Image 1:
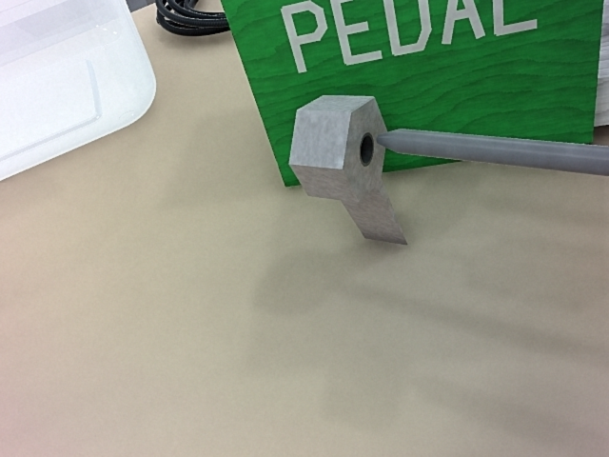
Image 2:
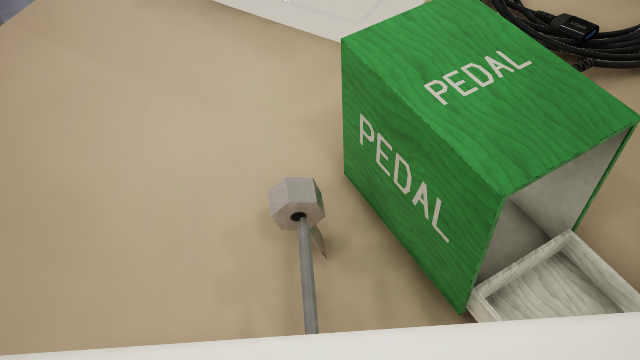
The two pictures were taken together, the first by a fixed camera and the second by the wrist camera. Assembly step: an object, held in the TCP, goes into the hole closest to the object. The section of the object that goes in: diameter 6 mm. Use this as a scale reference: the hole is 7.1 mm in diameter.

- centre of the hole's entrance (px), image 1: [366, 149]
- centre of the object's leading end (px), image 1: [377, 138]
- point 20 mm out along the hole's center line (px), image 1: [443, 155]
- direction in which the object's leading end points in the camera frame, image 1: [-0.82, -0.17, 0.54]
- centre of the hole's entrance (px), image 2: [298, 216]
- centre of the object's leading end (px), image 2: [302, 218]
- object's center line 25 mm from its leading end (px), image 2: [306, 263]
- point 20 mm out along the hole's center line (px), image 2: [303, 251]
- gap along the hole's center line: 2.6 mm
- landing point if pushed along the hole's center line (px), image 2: [302, 213]
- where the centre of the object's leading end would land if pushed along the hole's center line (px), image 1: [368, 138]

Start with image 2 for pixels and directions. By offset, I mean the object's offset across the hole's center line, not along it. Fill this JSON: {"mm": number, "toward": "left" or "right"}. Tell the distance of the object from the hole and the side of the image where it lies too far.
{"mm": 1.9, "toward": "right"}

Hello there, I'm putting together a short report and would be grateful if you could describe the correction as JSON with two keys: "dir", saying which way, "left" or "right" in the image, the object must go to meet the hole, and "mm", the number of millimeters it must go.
{"dir": "left", "mm": 1.9}

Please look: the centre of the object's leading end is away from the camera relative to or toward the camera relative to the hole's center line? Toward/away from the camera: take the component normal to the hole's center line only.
toward

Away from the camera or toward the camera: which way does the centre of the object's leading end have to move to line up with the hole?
away

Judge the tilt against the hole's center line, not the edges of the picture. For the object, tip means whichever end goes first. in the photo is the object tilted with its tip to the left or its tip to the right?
right

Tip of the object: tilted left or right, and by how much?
Right by 3.3°

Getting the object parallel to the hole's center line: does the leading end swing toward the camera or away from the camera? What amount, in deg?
0.3° toward

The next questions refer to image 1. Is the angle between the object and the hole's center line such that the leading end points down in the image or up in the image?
up
